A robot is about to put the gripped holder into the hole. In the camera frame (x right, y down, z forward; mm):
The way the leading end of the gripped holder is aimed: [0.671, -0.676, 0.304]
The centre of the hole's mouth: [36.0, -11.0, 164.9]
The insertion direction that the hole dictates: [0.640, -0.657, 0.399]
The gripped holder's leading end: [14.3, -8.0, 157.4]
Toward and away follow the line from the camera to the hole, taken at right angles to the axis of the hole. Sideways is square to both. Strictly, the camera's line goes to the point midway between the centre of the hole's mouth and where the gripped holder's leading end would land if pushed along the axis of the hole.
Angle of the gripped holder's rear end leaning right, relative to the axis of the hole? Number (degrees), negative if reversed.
-1
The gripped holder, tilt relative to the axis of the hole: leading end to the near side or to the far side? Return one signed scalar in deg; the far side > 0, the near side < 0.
-6
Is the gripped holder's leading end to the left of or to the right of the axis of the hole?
Left
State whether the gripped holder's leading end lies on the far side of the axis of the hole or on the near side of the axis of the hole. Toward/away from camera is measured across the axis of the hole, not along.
Near side
